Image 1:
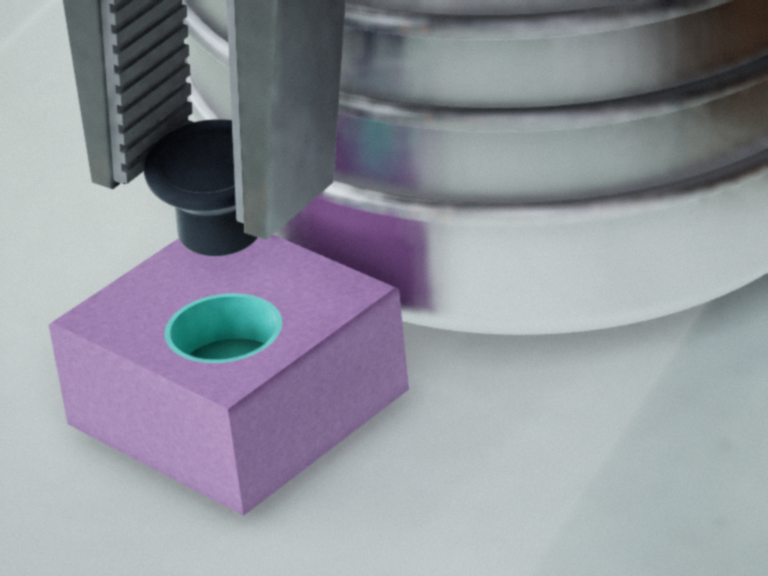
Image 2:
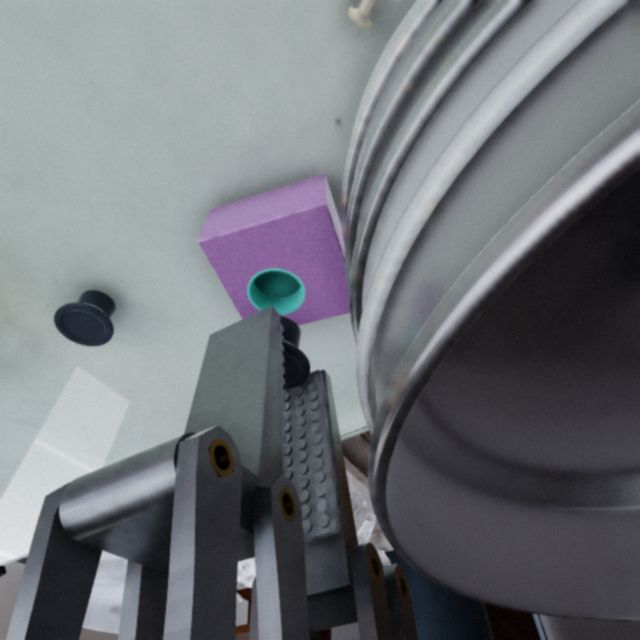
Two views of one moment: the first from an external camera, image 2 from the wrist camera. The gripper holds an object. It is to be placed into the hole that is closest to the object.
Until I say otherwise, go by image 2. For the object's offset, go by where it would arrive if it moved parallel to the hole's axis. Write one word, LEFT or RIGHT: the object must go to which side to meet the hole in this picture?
LEFT
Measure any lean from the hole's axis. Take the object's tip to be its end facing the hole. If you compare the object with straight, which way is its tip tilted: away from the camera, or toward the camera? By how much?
Toward the camera, 6 degrees
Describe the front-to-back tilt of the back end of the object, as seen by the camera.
Leaning away from the camera
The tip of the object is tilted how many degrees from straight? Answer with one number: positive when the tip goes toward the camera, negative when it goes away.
+6°
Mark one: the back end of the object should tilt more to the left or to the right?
right
